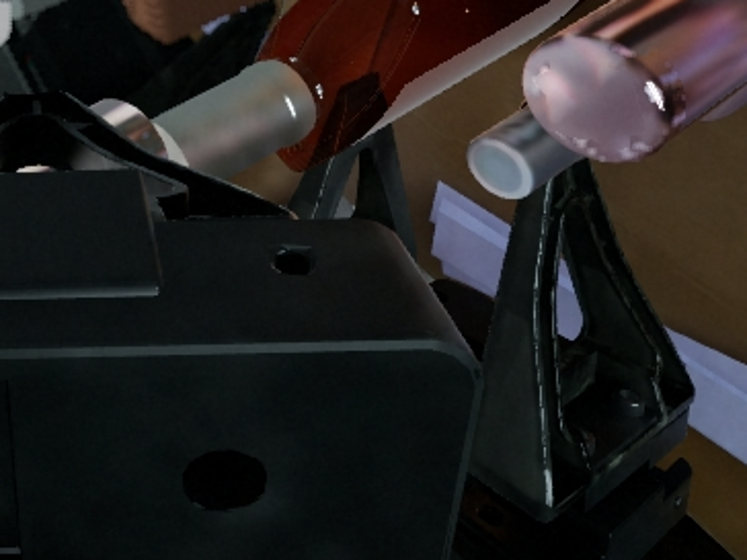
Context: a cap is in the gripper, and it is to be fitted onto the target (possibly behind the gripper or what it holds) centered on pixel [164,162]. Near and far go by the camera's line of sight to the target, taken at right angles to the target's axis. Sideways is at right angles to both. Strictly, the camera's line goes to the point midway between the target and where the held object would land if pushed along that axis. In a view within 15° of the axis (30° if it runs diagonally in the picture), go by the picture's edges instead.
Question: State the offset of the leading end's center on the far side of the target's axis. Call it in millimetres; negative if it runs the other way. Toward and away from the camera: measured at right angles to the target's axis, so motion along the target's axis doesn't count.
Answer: 1

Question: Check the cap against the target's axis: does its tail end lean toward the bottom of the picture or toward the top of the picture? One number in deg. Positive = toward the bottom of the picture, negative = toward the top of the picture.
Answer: 4

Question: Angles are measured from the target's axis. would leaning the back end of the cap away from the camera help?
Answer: yes

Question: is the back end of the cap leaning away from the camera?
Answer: no

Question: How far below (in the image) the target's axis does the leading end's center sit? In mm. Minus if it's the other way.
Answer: -6

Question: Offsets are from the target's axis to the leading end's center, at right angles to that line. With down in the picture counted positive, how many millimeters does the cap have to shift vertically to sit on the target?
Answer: 6 mm

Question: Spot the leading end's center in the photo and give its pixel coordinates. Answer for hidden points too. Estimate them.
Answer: (127,149)

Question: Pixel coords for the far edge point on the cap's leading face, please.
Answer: (99,166)

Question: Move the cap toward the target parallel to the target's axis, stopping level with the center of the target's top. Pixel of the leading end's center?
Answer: (149,138)

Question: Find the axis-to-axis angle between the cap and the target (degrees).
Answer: 15
